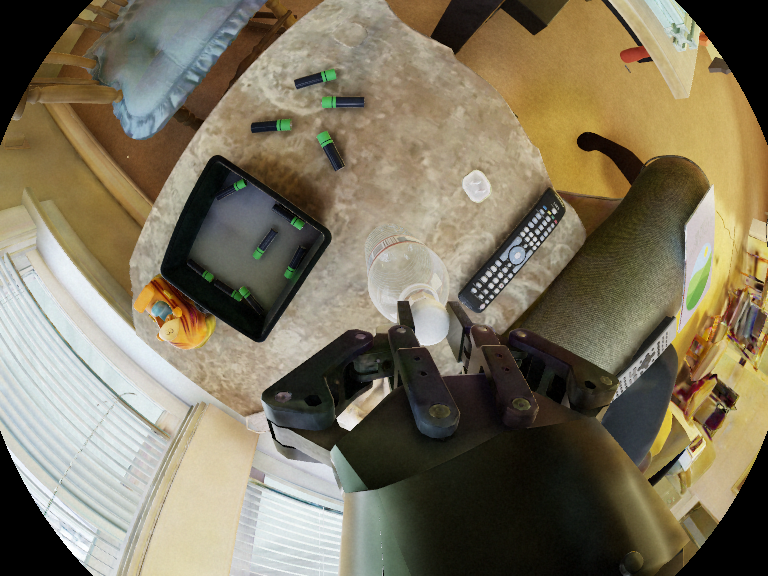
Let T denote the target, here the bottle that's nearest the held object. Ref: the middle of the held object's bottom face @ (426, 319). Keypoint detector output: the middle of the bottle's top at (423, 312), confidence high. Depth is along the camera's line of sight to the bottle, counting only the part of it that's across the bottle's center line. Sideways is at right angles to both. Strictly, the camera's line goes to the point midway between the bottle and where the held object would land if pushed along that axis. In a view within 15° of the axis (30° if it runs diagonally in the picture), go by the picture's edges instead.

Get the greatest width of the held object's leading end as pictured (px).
43
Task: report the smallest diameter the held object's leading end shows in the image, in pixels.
40
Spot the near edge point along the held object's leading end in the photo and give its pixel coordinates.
(417, 301)
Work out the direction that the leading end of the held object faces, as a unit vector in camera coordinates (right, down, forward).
[-0.02, -0.26, 0.97]
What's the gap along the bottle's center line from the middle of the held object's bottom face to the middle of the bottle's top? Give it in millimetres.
5.8 mm
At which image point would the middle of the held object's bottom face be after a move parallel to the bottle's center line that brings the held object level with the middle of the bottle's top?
(424, 315)
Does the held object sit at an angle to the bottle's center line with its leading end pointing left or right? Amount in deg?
1 deg right
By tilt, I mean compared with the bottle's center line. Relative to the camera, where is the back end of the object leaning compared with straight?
Toward the camera
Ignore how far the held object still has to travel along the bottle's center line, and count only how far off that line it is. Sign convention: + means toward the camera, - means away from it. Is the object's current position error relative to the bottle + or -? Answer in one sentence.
The error is -.
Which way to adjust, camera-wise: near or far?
Near.
